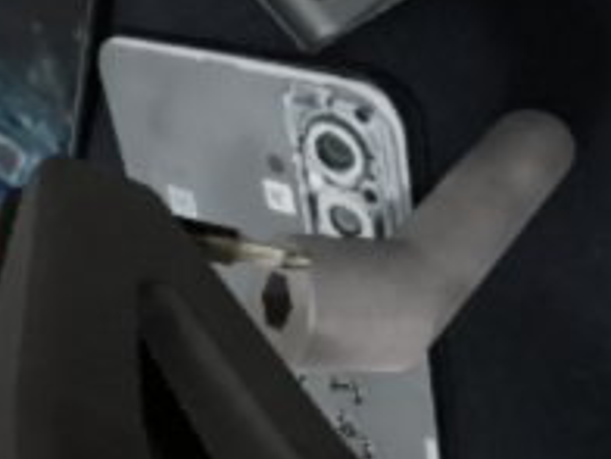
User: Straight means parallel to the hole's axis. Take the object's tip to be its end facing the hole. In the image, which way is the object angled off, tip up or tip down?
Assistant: Tip down
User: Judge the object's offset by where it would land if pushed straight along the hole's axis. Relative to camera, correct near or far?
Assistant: Far
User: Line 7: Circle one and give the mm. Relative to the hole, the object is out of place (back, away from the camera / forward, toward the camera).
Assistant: Forward, toward the camera, 8.5 mm
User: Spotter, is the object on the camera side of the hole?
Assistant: Yes
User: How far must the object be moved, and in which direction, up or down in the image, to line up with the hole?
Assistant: 4.4 mm down
